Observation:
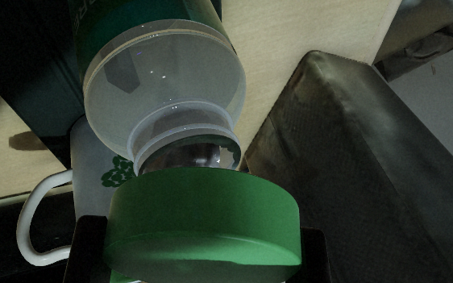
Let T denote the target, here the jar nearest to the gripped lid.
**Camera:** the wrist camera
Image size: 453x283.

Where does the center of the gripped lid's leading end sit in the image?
(204, 215)

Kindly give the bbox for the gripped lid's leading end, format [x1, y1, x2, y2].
[111, 165, 298, 245]

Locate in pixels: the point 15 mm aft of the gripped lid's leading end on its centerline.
(202, 259)

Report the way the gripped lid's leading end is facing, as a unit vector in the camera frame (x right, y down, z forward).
[0.05, -0.88, 0.47]

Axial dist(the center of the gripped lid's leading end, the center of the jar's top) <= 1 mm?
no

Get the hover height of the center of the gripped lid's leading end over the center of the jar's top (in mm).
34.8 mm

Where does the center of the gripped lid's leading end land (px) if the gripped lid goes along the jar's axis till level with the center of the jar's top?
(178, 134)

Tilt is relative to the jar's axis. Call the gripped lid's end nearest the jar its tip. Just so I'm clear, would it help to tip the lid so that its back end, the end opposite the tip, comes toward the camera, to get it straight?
No

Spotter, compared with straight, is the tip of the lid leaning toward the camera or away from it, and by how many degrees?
Away from the camera, 3°

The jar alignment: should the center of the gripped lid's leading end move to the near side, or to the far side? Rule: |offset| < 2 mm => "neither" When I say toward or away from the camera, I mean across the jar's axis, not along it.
far side

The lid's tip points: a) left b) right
b

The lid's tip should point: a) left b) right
a

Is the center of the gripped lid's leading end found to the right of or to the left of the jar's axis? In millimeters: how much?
left, 0.4 mm

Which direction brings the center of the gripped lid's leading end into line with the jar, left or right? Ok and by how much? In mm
right, 0.4 mm
